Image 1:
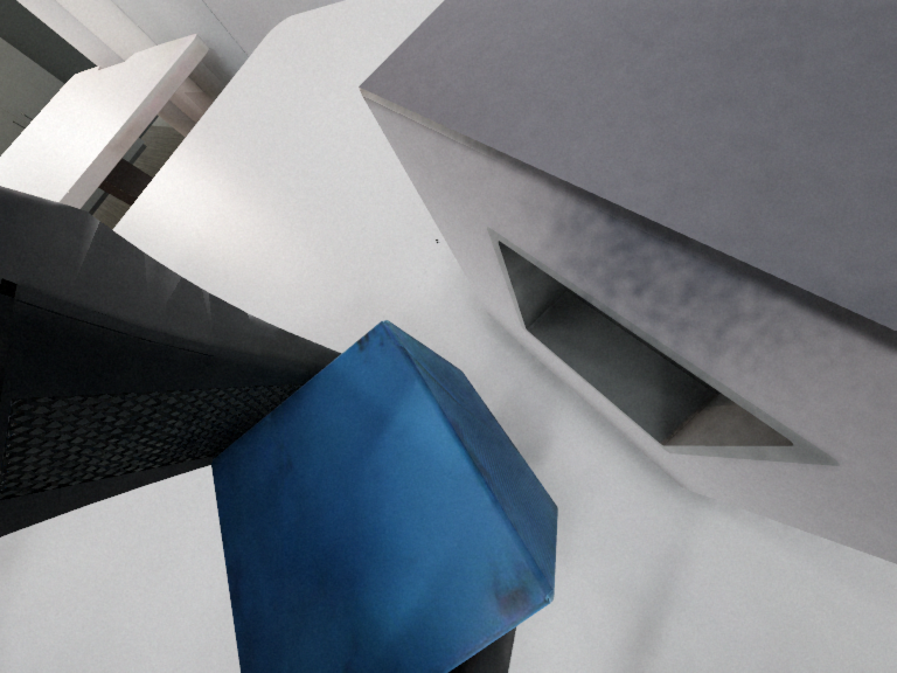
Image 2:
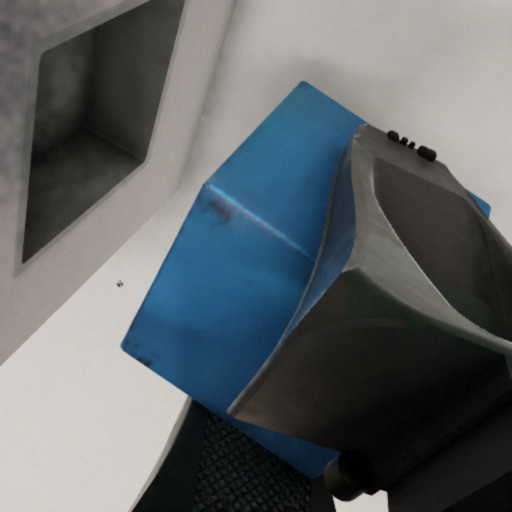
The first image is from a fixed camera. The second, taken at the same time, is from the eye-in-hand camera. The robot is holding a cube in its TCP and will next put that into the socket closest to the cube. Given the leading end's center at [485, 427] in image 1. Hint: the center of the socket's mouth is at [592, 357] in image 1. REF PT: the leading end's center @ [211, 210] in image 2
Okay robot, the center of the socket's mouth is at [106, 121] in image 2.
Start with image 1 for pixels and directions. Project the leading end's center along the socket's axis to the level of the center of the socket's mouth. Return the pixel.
[577, 340]

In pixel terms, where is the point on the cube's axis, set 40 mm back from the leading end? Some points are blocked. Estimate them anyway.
[359, 522]

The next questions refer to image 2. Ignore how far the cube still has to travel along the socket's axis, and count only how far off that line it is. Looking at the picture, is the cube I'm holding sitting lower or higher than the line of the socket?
lower

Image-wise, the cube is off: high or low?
Low

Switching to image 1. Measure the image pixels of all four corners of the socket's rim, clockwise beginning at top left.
[497, 239], [800, 446], [662, 445], [526, 329]

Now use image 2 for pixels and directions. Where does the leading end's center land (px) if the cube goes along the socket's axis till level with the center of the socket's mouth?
[94, 145]

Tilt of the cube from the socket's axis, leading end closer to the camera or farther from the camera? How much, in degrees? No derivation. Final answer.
closer, 4.7°

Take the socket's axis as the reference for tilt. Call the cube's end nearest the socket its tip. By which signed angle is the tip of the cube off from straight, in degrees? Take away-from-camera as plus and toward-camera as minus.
-4.7°

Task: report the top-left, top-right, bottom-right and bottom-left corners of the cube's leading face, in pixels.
[302, 77], [217, 226], [117, 349], [201, 183]

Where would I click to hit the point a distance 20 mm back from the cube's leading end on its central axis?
[289, 263]

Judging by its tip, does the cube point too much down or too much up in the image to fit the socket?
up

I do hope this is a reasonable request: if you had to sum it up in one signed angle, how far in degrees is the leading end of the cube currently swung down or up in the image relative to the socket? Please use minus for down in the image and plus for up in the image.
+4.8°

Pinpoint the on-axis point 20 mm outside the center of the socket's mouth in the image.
[185, 165]

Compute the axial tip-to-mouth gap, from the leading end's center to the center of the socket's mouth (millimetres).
29.7 mm

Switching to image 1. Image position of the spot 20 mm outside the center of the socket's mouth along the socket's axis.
[531, 415]

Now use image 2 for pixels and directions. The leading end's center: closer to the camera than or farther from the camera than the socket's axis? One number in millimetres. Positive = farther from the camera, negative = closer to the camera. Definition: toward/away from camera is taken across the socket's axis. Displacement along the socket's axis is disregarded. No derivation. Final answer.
0.1

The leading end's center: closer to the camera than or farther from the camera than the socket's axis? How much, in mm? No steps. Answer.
farther, 0.1 mm

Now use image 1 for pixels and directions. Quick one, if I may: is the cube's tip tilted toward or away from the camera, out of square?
Toward

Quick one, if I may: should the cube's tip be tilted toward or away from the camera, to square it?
Away
